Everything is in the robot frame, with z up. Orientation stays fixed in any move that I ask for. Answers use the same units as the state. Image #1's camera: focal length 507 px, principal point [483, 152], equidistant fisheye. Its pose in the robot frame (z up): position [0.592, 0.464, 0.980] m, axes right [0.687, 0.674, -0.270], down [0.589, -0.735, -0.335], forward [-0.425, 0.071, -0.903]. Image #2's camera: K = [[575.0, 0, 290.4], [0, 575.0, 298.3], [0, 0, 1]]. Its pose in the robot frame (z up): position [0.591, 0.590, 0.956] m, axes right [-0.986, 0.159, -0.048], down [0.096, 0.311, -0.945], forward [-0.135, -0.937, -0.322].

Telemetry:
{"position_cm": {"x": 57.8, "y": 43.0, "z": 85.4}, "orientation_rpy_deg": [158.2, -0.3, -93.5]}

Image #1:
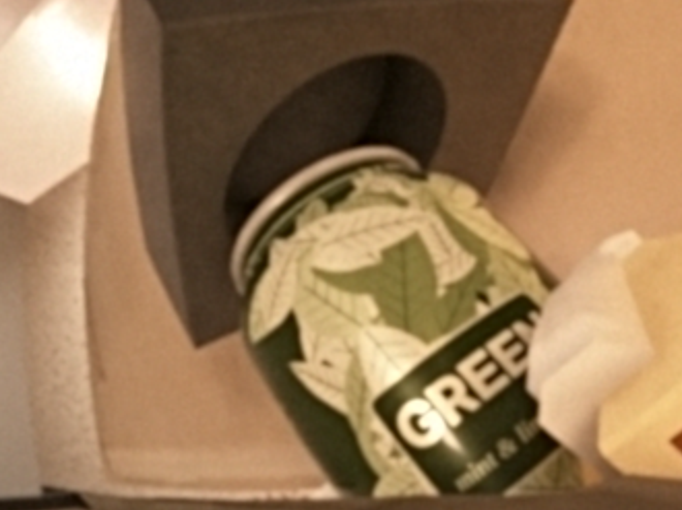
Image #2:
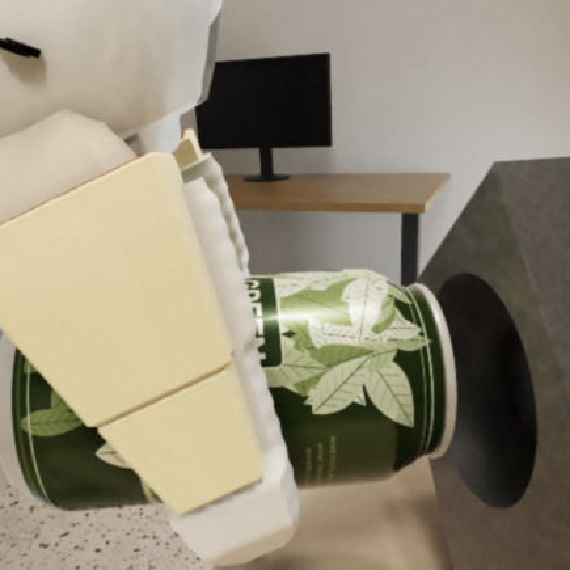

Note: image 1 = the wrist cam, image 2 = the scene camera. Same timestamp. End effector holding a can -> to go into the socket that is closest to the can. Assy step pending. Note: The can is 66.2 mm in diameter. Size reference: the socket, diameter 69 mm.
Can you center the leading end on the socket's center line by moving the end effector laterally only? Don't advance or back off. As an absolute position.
{"x": 57.8, "y": 44.3, "z": 85.3}
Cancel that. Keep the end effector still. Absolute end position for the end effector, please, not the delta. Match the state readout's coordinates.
{"x": 57.8, "y": 43.0, "z": 85.4}
